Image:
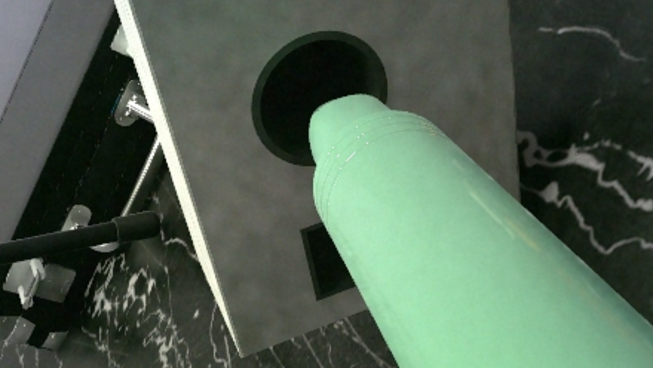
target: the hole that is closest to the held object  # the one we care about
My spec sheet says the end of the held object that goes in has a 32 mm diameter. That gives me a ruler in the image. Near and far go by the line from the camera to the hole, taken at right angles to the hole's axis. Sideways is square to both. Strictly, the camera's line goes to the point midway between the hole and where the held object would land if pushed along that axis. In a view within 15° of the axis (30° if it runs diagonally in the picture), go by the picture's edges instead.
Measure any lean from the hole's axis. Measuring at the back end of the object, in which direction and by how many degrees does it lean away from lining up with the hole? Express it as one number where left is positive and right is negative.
+2°
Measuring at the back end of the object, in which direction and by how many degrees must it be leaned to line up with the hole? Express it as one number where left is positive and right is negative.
-2°
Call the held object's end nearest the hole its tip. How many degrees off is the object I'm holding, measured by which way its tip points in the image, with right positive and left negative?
2°
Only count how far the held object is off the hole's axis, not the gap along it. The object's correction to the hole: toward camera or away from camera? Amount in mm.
Away from camera, 1.6 mm.
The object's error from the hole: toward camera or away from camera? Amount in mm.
Toward camera, 1.6 mm.
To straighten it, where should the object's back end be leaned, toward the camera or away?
It should be leaned away from the camera.
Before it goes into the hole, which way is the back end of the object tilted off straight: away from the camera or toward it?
The back end is tilted 7° toward the camera.
